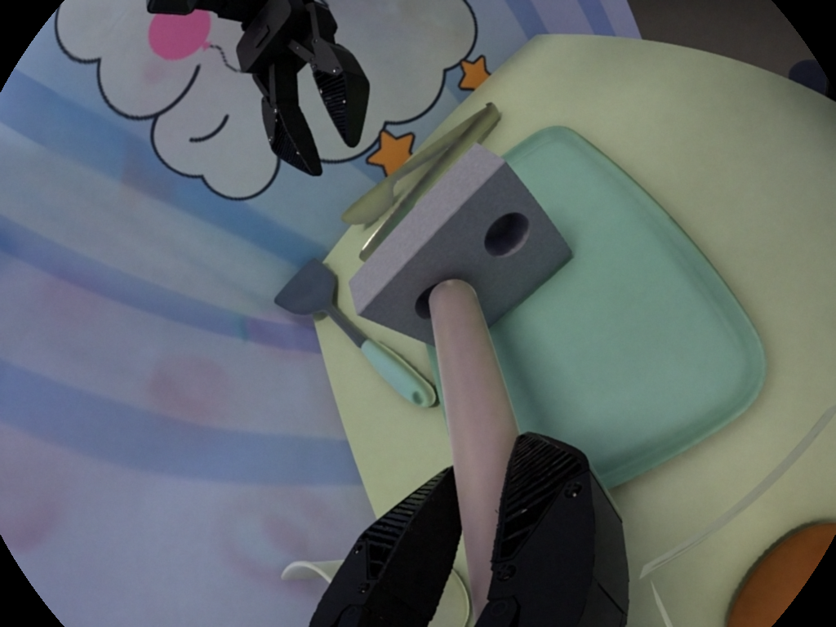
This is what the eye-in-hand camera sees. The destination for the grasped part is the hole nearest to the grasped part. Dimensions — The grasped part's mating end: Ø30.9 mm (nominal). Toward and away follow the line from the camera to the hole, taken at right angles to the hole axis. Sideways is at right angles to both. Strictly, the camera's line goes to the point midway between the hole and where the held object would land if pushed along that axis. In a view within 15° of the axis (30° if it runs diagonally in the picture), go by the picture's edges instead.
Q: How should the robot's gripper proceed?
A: Tilt the grasped part's back end 10 degrees right and 12 degrees to the far side, pivoting on its leading end. Move the grasped part 8.8 mm left and 2.5 mm to the far side. Then slide it straight in.
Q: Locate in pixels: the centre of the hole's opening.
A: (439, 302)
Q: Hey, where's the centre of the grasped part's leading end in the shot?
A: (452, 297)
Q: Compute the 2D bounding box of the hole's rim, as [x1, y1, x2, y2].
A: [415, 282, 462, 320]
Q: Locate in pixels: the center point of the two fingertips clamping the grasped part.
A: (493, 455)
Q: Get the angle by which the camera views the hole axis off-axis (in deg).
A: 49 degrees
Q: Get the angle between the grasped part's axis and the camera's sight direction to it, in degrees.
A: 38 degrees
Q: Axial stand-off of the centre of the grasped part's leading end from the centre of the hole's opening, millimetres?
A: 4.0 mm
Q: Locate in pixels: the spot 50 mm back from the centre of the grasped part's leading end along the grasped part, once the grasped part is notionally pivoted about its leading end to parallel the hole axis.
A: (486, 356)
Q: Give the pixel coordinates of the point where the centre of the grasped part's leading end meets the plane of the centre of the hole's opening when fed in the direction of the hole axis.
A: (449, 293)
